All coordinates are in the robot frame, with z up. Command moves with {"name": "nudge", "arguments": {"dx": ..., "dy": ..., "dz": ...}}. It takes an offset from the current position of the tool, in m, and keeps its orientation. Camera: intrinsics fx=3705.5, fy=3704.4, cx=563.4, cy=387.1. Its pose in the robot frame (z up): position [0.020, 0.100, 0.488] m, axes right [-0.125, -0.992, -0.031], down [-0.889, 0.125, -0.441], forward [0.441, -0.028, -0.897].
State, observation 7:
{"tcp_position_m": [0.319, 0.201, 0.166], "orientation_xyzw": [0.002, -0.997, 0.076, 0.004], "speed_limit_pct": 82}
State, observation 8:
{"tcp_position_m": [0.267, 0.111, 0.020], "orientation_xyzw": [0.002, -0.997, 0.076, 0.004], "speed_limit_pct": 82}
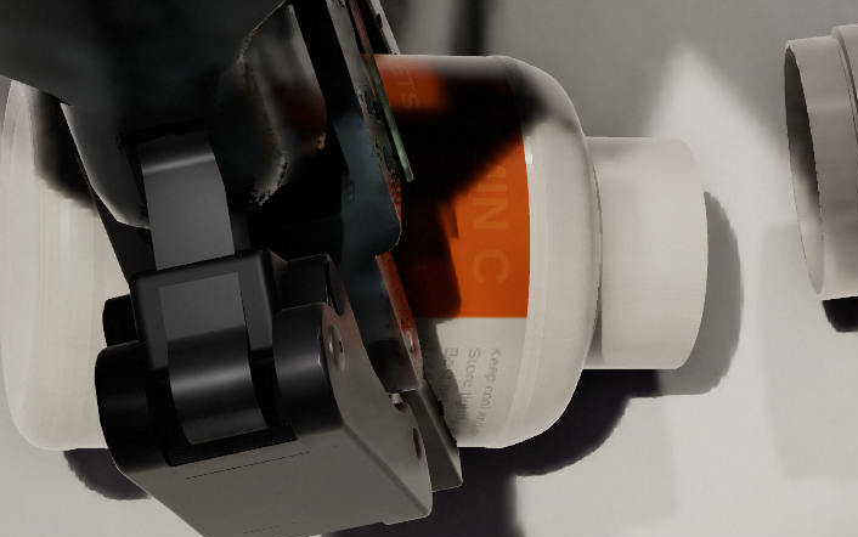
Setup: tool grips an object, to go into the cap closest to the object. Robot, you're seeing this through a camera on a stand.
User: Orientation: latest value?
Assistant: [0.002, -0.997, 0.076, 0.004]
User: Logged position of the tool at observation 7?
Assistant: [0.319, 0.201, 0.166]
